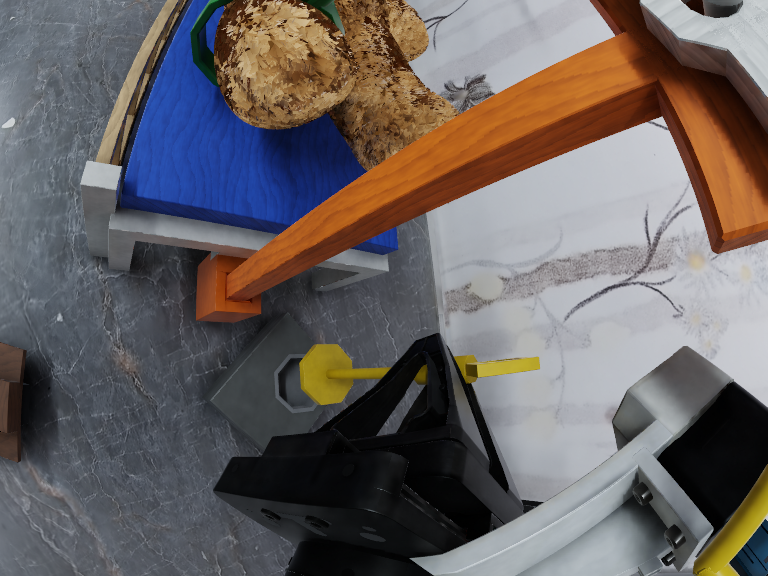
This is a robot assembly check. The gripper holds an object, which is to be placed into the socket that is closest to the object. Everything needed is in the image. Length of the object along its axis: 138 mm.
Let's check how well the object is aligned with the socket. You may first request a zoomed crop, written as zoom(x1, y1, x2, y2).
zoom(130, 176, 530, 576)
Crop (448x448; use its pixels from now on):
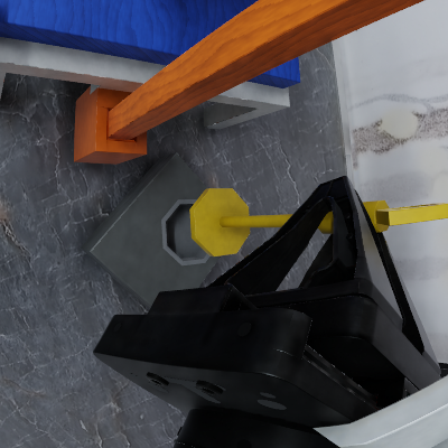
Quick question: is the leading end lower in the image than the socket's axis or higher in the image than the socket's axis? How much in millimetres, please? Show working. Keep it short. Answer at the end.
Leading end at (218, 221), socket at (191, 232)
Gap along the axis ≈ 51.1 mm
Pushed straight in, it lands at (177, 221)
Its miss has a component of 10.3 px toward the top of the picture
Scale that way ≈ 1.45 px/mm
Offset = 10.3 / 1.45 = 7.1 mm
So: Higher, 7.1 mm
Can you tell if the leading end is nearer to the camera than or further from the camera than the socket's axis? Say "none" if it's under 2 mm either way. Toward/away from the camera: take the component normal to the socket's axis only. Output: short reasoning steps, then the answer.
Leading end at (218, 221), socket at (191, 232)
Gap along the axis ≈ 51.1 mm
Pushed straight in, it lands at (177, 221)
Its miss has a component of 15.0 px nearer to the camera
Scale that way ≈ 1.27 px/mm
Offset = 15.0 / 1.27 = 11.8 mm
So: Nearer
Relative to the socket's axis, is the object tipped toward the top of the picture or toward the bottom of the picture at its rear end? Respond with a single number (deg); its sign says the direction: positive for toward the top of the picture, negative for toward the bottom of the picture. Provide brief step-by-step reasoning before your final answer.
Leading end at (218, 221)
50 mm back along its center line: (279, 221)
If it were straight, that would be at (277, 221)
The difference has a component of 0.9 px toward the top of the picture
At about 2.09 px/mm, that's 0.9 / 2.09 = 0.4 mm
Its rear end leans asin(0.4 / 50) = 0° that way
So: 0
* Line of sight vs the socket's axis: 30 degrees
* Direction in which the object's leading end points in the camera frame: [-0.70, 0.19, 0.69]
